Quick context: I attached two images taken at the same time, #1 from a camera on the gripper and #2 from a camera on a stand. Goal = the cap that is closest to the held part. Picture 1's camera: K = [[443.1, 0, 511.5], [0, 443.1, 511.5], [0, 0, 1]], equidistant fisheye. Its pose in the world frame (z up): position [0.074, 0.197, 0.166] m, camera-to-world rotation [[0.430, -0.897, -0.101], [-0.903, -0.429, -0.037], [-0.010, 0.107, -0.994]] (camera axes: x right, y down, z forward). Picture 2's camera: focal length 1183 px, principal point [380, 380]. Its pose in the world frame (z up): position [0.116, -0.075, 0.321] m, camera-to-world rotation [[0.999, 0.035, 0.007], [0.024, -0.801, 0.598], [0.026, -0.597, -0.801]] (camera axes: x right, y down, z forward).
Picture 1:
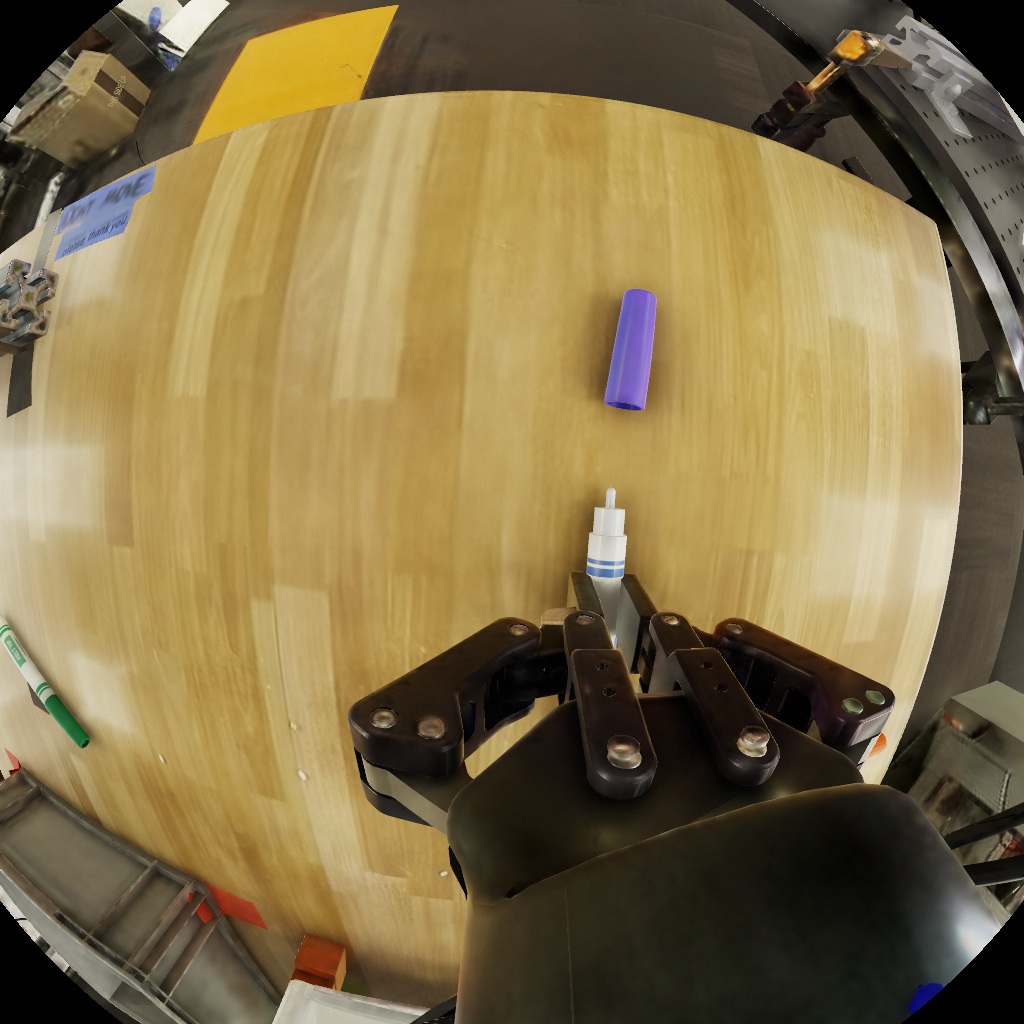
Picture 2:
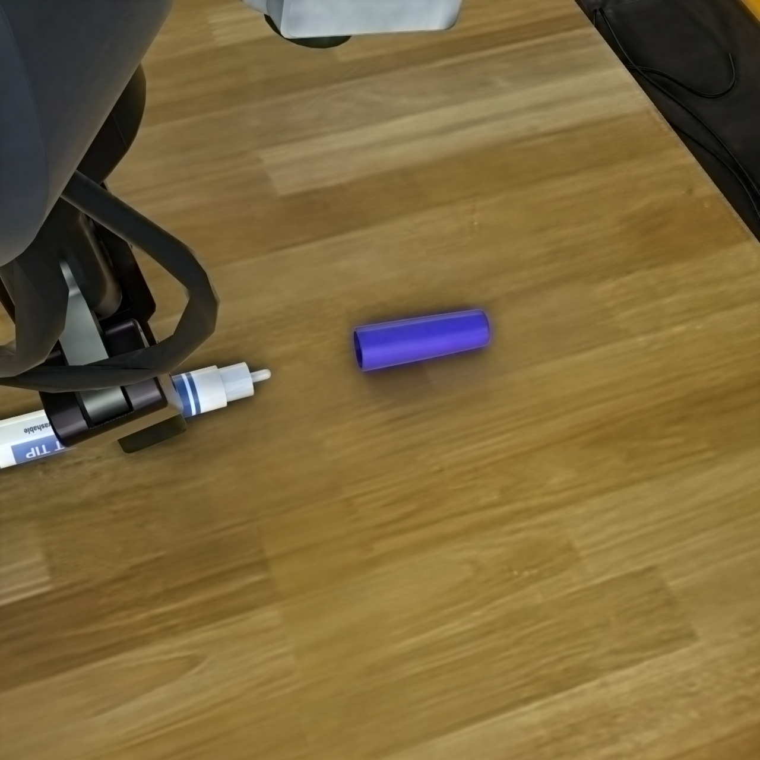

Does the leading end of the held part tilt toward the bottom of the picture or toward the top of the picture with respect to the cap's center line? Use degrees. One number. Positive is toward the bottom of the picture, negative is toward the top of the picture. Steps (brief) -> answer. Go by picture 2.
Leading end at [270, 372]
50 mm back along its center line: [123, 412]
If it were straight, that would be at [120, 399]
The difference has a component of 12.7 px toward the bottom of the picture
At about 3.08 px/mm, that's 12.7 / 3.08 = 4.1 mm
Its rear end leans asin(4.1 / 50) = 5° that way, so its leading end points toward the top of the picture
=> -5
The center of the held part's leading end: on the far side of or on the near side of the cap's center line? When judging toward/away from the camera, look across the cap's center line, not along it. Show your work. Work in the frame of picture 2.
Picture 2: leading end at [270, 372], cap at [358, 349]
Picture 1: leading end at [611, 487], cap at [624, 406]
Let g be the gap along the axis, d the offset away from picture 2's camera, and s the offset downward in picture 2
s ≈ 2.6 mm
In picture 2 it looks 30.0 mm out along the axis: 0.99 g + 0.15 d = 30.0
In picture 1 it looks 0.6 mm across the axis (right is positive): -0.76 d + 0.65 s = 0.6
Solving: g = 30.1 mm, d = 1.4 mm
=> far side
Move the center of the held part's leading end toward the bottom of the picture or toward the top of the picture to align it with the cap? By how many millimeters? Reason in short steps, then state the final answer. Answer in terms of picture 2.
Leading end at [270, 372], cap at [358, 349]
Gap along the axis ≈ 30.2 mm
Pushed straight in, it lands at [358, 357]
Its miss has a component of 7.7 px toward the bottom of the picture
Scale that way ≈ 2.97 px/mm
Offset = 7.7 / 2.97 = 2.6 mm
=> 2.6 mm up
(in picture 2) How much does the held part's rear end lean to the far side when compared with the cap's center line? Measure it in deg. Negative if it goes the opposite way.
-6
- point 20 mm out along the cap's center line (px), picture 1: [614, 459]
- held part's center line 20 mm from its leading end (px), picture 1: [607, 541]
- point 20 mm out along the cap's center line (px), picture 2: [299, 359]
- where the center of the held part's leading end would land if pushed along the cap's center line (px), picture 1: [625, 407]
